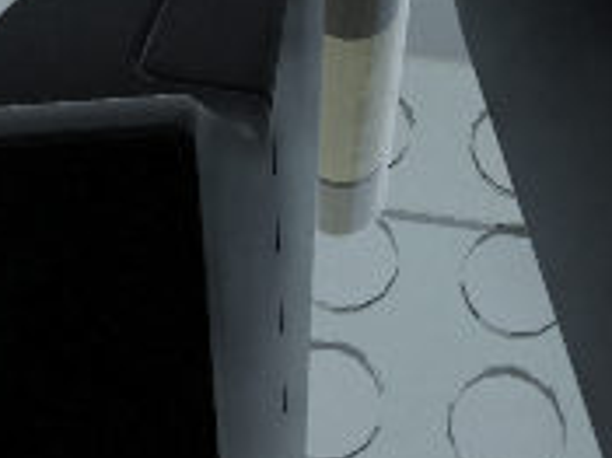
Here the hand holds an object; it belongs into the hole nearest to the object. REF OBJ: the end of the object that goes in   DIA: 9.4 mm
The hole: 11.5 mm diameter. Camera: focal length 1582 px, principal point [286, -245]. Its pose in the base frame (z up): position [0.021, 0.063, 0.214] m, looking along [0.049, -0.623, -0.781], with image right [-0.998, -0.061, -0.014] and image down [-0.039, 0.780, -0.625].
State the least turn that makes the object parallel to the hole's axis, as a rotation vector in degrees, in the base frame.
[0, 1, 0]
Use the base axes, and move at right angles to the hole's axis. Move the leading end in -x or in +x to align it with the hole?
-x
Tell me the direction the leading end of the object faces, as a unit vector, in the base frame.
[0.01, 0.01, -1.00]
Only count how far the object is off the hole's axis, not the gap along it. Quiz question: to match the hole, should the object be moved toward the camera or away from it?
Toward it
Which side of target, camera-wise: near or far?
Far.
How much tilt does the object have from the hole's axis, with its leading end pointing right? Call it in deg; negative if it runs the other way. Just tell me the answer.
-1
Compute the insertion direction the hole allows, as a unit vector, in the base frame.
[0.00, 0.00, -1.00]
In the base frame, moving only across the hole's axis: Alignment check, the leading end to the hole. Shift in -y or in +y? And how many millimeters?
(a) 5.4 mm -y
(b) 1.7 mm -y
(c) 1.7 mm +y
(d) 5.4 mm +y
c
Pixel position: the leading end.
[339, 197]
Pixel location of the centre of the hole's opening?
[343, 254]
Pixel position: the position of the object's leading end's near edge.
[337, 242]
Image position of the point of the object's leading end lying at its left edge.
[292, 195]
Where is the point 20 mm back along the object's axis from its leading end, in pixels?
[344, 109]
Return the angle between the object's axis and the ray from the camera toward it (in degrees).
23
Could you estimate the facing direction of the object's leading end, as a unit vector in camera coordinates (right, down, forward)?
[0.00, 0.63, 0.78]
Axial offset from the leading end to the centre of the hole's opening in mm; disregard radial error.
11.2 mm
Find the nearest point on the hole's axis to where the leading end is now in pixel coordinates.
[345, 213]
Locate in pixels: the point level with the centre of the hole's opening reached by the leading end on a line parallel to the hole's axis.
[337, 238]
